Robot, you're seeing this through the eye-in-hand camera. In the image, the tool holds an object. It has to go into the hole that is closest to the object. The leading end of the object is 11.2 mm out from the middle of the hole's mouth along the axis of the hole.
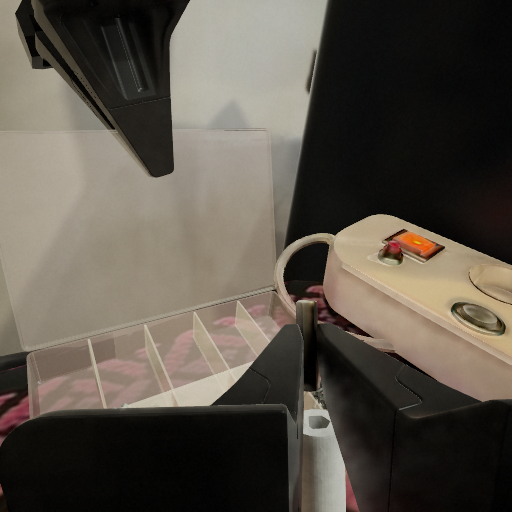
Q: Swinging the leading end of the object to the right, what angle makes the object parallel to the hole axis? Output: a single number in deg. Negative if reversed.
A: 0
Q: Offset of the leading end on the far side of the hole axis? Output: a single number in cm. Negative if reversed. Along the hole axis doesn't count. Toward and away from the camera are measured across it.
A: -0.17
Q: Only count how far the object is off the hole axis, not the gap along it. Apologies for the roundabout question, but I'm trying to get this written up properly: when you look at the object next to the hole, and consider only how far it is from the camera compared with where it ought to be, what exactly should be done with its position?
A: Move it farther from the camera
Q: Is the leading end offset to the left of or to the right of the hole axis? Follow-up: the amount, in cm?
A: 0.20 cm left
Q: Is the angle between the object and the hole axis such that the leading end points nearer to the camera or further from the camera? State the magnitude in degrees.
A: 5° nearer
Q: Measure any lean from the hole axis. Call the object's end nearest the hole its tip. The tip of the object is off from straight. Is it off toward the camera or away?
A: toward
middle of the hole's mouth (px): (317, 422)
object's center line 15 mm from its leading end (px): (307, 338)
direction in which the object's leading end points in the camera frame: [0.04, 1.00, 0.00]
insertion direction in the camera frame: [0.04, 1.00, 0.09]
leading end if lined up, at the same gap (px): (316, 386)
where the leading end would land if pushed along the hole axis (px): (310, 424)
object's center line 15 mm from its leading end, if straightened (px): (307, 339)
